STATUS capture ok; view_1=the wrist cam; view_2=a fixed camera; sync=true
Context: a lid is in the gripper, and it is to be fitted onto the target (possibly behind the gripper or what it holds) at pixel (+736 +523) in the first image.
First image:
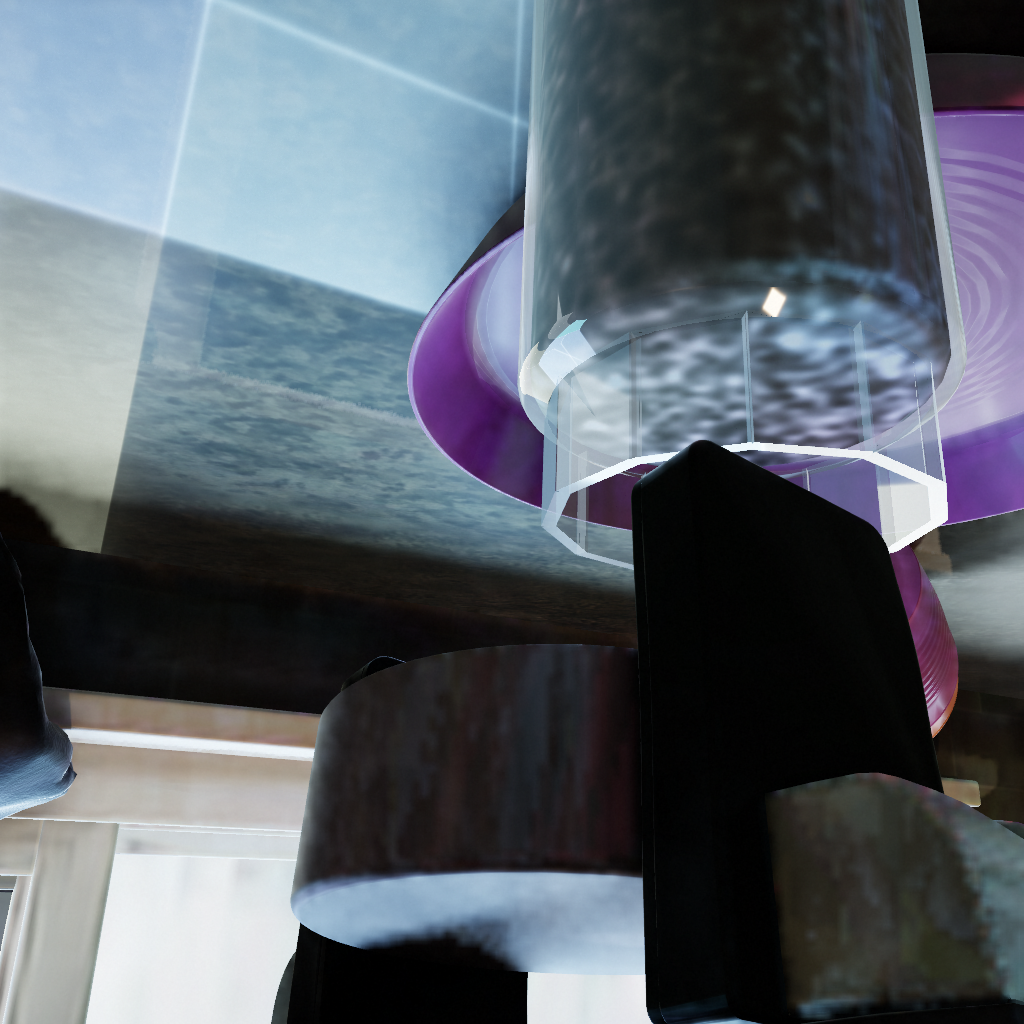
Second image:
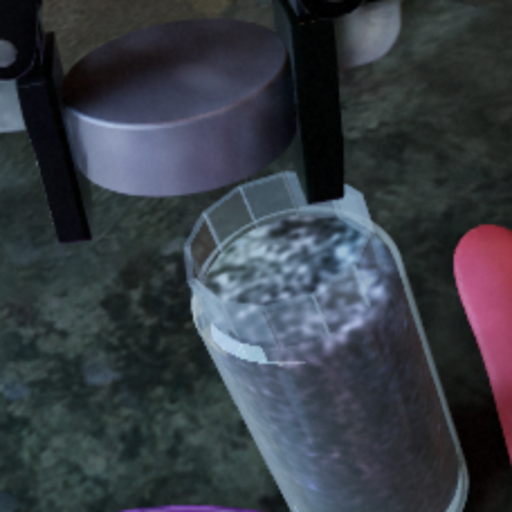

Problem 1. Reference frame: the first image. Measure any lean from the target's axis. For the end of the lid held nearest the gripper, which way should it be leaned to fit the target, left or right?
left
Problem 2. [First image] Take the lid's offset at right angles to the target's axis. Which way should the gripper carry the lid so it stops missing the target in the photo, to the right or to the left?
It should carry it to the right.
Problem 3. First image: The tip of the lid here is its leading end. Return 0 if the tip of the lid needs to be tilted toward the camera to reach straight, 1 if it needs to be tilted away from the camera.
0
